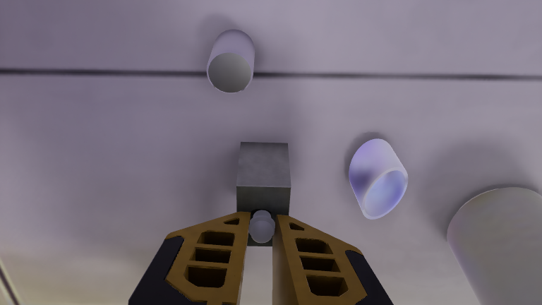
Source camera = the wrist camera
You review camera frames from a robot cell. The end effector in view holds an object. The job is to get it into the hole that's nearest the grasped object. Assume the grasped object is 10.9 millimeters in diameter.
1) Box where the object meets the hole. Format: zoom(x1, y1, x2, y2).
zoom(210, 190, 310, 290)
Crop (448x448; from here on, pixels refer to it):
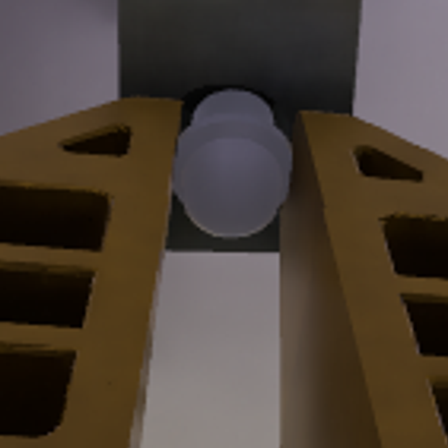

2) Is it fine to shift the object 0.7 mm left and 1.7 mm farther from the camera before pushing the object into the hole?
No. Swing the object's back end 7° farther from the camera, pivoting on its leading end. Then make that move, and slide it straight in.
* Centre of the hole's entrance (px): x=225, y=133
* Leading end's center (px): x=233, y=123
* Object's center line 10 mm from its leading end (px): x=231, y=192
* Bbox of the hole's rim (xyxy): [161, 84, 289, 179]
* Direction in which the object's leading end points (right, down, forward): [-0.01, -0.45, 0.89]
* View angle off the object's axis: 36°

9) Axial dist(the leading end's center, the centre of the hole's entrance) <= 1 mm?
Yes
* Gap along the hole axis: 0.6 mm
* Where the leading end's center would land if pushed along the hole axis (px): x=233, y=119
